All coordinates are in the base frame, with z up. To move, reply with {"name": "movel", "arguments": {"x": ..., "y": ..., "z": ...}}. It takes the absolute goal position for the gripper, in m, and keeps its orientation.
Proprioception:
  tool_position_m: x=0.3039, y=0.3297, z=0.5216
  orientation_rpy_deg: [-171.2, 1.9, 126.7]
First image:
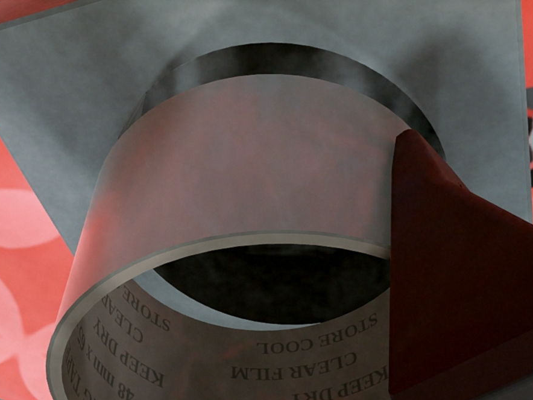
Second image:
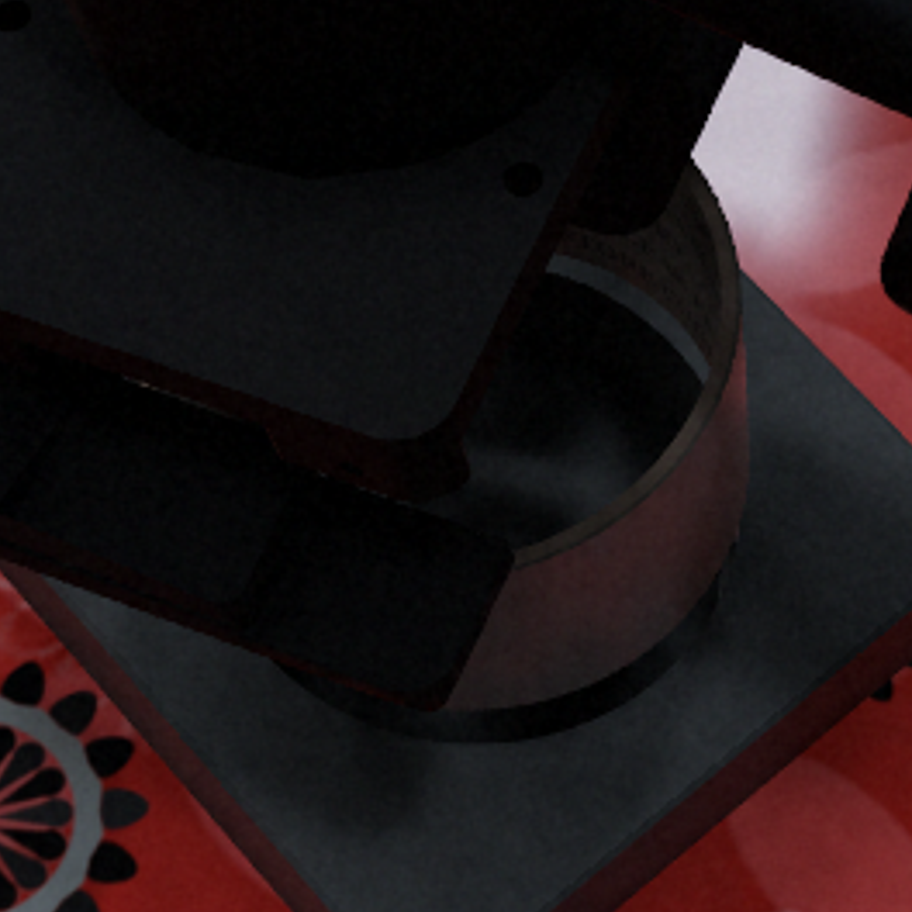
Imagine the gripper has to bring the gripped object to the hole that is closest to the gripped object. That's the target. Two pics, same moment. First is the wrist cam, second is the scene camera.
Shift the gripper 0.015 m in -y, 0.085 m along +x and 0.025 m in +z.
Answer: {"name": "movel", "arguments": {"x": 0.3889, "y": 0.3147, "z": 0.5466}}
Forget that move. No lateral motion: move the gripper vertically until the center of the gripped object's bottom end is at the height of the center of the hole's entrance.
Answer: {"name": "movel", "arguments": {"x": 0.3039, "y": 0.3297, "z": 0.5128}}
